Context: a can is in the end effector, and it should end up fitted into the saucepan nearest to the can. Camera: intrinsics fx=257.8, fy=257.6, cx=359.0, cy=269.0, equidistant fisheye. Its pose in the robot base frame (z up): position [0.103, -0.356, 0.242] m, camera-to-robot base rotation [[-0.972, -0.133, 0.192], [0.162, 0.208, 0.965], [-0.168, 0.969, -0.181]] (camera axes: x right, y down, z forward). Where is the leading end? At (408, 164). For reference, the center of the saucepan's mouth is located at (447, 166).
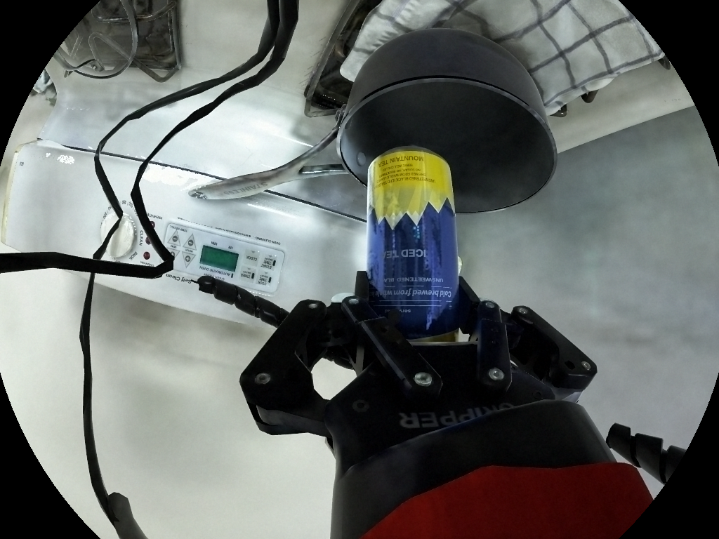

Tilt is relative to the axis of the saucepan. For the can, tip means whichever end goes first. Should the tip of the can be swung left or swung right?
It should be swung right.

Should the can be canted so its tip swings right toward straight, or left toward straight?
Right

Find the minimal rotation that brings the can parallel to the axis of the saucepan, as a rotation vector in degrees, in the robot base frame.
[2, 8, 0]

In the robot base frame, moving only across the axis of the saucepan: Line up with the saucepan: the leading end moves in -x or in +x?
-x

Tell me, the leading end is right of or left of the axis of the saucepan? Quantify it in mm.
28.5 mm left

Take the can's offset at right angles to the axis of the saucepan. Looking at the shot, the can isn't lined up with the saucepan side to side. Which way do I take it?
Right

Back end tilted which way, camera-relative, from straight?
Away from the camera.

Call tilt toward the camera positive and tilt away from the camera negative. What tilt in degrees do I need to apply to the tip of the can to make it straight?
-2°

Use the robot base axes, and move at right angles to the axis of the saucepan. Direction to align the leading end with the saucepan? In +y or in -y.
+y

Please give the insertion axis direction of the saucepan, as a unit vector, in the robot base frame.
[0.00, 0.00, -1.00]

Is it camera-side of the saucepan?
Yes.

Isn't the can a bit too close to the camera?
Yes
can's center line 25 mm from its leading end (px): (410, 195)
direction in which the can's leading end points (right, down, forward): [0.03, -0.98, 0.18]
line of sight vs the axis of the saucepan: 54°
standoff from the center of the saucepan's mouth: 8.0 mm
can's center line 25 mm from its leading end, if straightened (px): (405, 195)
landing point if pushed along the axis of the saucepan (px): (409, 156)
